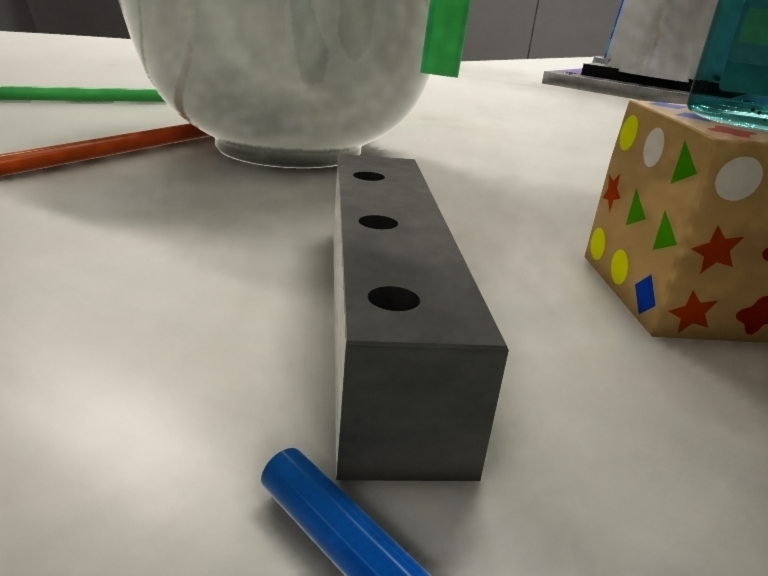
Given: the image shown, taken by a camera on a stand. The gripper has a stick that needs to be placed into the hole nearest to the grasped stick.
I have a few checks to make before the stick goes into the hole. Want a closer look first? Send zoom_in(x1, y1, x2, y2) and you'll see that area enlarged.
zoom_in(270, 0, 620, 350)
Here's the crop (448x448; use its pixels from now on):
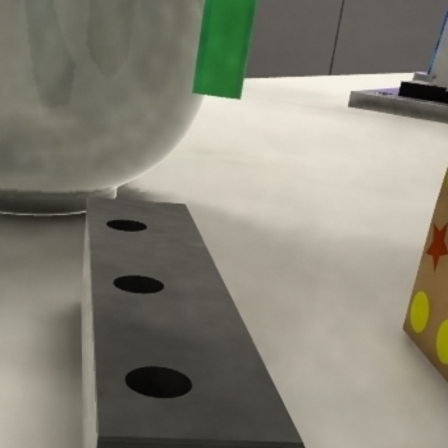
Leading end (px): (216, 96)
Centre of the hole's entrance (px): (138, 284)
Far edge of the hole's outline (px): (140, 275)
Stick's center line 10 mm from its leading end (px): (226, 29)
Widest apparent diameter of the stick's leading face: 50 px
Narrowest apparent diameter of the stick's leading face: 1 px
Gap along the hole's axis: 34 mm
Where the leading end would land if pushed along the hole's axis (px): (192, 290)
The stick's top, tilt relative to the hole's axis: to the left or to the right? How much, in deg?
Right, 1.9 degrees
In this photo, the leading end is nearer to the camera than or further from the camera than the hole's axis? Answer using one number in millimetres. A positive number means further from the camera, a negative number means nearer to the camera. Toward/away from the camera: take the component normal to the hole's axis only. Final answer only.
0
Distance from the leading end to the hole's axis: 10 mm
